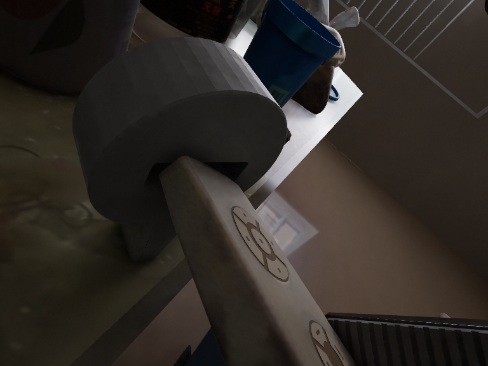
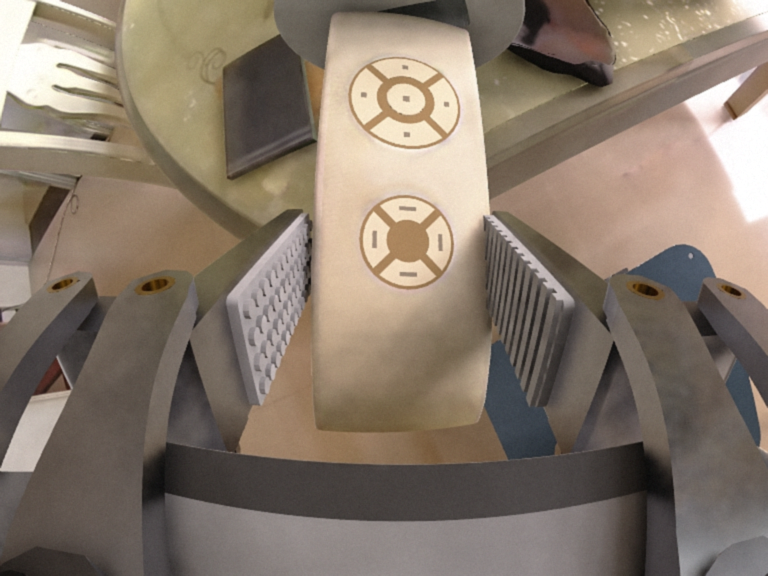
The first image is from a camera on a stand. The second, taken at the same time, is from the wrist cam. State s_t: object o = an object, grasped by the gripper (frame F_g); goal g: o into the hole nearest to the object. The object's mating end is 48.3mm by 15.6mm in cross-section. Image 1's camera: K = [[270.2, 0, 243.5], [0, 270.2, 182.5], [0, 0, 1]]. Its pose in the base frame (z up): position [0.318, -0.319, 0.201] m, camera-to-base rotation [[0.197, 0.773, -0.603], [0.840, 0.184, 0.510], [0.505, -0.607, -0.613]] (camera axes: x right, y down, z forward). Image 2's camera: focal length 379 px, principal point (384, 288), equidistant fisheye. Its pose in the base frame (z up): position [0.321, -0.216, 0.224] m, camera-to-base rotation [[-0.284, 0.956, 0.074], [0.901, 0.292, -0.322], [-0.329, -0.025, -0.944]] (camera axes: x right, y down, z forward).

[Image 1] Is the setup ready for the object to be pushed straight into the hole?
No. Roll the object 28 degrees anticlockwise, as seen from its back end. Then slide it straight in.

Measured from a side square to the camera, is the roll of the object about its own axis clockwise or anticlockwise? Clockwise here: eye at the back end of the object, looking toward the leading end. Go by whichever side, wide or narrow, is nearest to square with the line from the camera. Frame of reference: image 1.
anticlockwise

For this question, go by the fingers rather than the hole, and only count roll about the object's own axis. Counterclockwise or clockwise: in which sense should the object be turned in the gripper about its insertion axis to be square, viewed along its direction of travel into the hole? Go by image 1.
Counterclockwise

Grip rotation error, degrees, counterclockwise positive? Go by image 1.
-10°
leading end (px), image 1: (203, 177)
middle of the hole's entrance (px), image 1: (201, 174)
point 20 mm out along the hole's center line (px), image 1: (219, 211)
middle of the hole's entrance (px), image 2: (399, 22)
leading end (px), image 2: (399, 25)
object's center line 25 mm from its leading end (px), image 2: (399, 79)
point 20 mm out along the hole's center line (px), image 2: (401, 64)
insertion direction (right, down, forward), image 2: [0.00, -1.00, 0.03]
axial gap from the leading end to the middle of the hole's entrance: 2 mm
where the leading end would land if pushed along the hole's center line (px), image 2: (399, 21)
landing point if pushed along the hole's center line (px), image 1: (201, 173)

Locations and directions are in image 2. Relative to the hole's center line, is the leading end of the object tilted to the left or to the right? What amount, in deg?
1 degree right

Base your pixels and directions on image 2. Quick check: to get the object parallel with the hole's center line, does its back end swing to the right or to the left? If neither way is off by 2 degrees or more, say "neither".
neither
